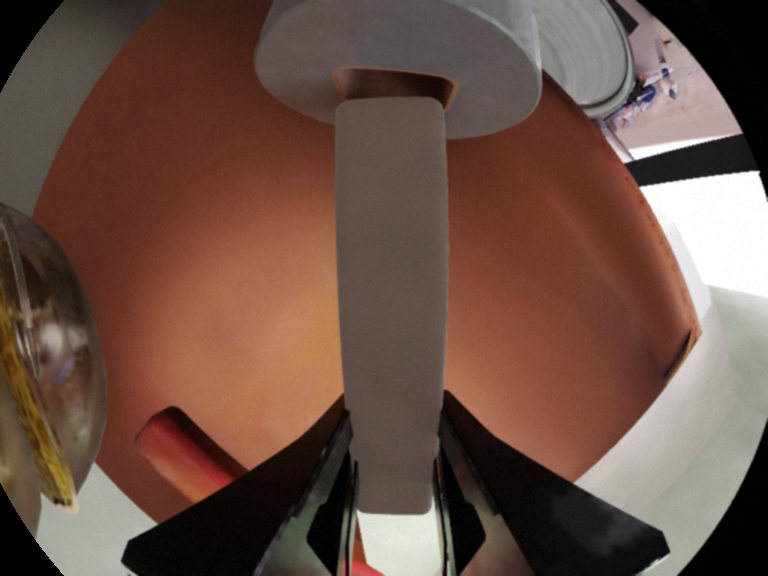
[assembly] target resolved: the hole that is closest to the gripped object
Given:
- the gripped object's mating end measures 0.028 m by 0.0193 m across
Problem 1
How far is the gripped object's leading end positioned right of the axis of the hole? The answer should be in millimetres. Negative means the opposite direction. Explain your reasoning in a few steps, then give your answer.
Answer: Leading end at (389, 107), hole at (395, 90)
Gap along the axis ≈ 4.6 mm
Pushed straight in, it lands at (391, 93)
Its miss has a component of 3.0 px left
Scale that way ≈ 3.61 px/mm
Offset = 3.0 / 3.61 = 0.8 mm
Final answer: -0.8
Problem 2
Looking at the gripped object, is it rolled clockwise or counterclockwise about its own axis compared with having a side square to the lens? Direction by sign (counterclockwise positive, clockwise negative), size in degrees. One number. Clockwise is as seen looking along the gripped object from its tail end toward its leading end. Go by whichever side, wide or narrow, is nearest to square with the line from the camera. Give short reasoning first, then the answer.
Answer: Across its leading end, its midline runs from (343, 110) to (436, 106)
Square to the camera, that would run from (343, 109) to (436, 107)
So it's rolled about 2° counterclockwise
Final answer: 2
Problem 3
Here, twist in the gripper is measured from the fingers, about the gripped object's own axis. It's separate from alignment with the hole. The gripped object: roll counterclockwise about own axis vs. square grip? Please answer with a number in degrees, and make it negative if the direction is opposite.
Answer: 3
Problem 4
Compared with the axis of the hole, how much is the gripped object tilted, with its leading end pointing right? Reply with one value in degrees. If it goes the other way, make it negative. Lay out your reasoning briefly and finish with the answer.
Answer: Leading end at (389, 107)
50 mm back along its center line: (393, 285)
If it were straight, that would be at (366, 284)
The difference has a component of 27.0 px right
At about 3.73 px/mm, that's 27.0 / 3.73 = 7.2 mm
Its tail end leans asin(7.2 / 50) = 8° that way, so its leading end points left
Final answer: -8
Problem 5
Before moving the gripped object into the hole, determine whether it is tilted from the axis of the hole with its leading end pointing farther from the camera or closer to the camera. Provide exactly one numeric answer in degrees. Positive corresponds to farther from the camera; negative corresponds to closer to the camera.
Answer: -1
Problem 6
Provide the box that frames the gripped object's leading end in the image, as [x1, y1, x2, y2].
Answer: [336, 93, 440, 121]
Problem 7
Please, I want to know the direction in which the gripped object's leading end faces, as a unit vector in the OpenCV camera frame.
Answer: [-0.02, -0.99, -0.16]
